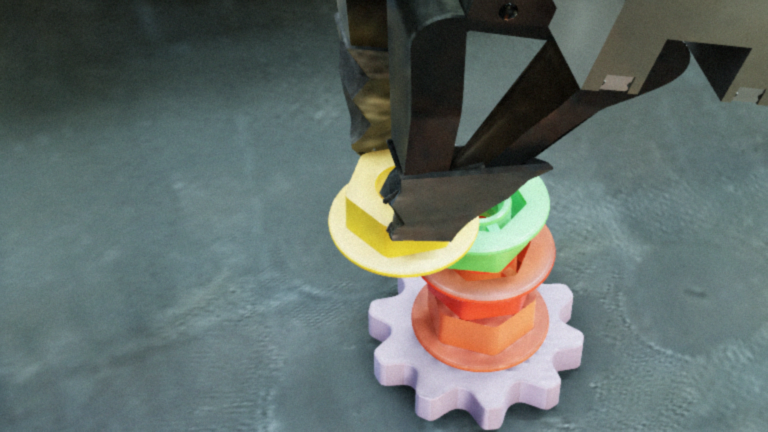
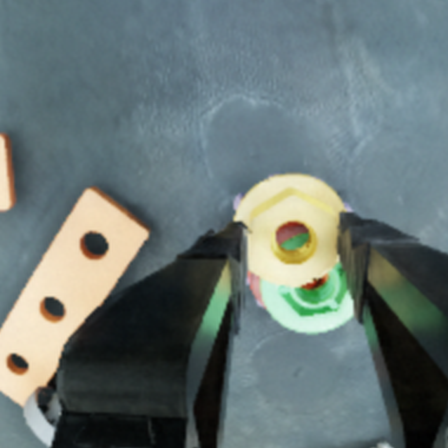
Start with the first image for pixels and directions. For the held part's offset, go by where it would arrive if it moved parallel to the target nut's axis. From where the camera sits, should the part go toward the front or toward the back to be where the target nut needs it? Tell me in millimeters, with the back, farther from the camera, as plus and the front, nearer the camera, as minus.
+12.9 mm
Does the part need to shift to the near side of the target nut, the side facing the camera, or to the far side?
far
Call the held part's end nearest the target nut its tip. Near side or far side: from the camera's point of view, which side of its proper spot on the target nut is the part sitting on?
Near side
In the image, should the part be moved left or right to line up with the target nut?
Right
